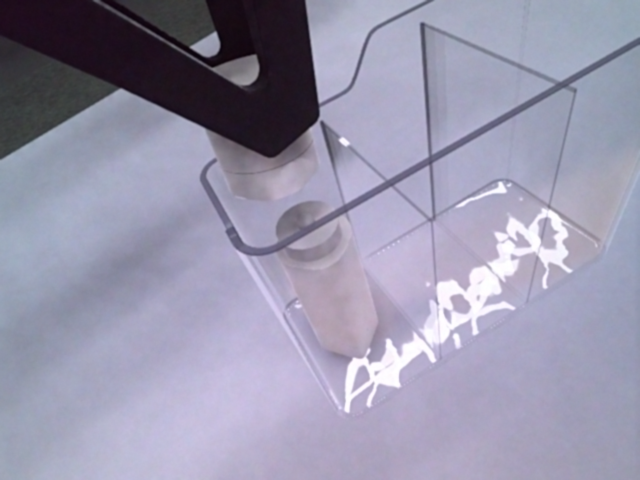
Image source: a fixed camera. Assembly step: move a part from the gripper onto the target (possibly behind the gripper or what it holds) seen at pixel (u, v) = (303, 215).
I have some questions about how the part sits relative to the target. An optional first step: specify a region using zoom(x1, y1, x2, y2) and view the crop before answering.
zoom(170, 70, 380, 280)
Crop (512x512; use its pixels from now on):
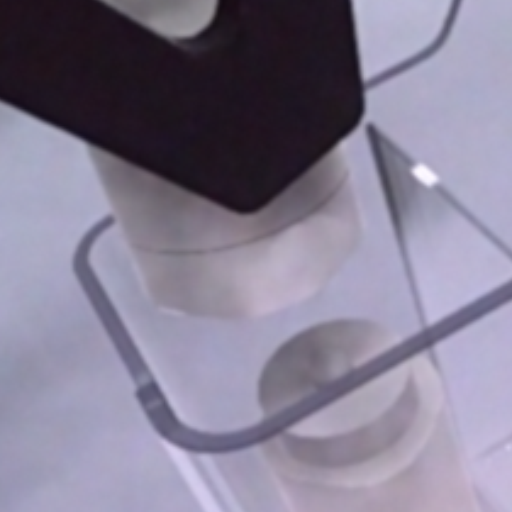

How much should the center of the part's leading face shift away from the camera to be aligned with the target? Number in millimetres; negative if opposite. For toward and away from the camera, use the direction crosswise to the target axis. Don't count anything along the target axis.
0.5

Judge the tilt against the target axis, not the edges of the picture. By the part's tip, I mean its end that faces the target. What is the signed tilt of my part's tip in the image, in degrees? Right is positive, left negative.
-4°

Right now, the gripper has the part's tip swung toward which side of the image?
Left

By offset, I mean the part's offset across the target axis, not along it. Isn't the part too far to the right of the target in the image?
No

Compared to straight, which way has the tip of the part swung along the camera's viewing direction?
Toward the camera

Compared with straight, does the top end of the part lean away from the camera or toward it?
away
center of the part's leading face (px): [254, 255]
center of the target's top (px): [324, 353]
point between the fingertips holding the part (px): [253, 122]
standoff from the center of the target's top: 17.6 mm
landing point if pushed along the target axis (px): [301, 366]
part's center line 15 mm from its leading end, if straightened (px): [205, 138]
